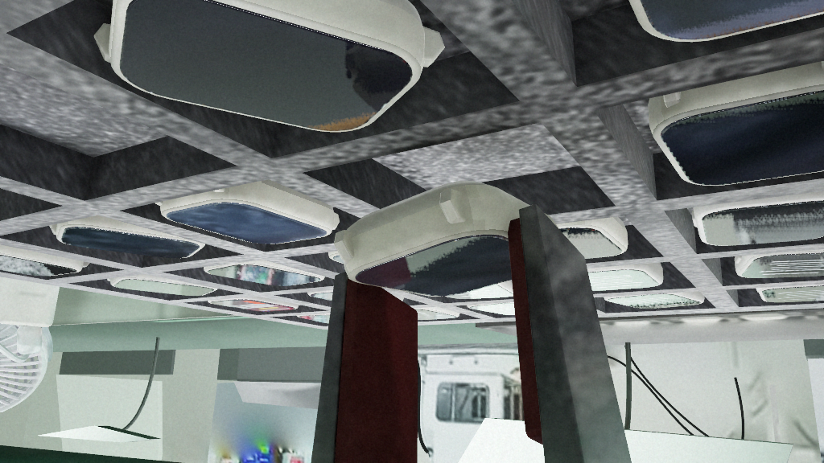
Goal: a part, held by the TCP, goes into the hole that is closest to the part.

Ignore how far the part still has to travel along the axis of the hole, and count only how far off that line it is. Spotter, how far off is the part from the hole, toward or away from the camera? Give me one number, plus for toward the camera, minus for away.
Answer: +11.9 mm

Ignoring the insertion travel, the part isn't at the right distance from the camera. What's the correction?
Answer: Move it farther from the camera.

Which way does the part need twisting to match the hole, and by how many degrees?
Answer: Clockwise, 1.9°

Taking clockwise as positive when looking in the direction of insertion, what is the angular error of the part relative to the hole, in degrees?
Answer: -1.9°

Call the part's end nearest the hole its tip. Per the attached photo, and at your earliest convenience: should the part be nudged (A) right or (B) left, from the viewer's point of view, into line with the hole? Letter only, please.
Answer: A

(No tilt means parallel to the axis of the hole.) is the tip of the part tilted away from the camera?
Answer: yes

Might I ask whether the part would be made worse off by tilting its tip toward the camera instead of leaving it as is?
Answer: No

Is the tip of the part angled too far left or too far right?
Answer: Too far left

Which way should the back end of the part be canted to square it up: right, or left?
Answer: It should be canted left.

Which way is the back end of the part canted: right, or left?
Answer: It's canted right.
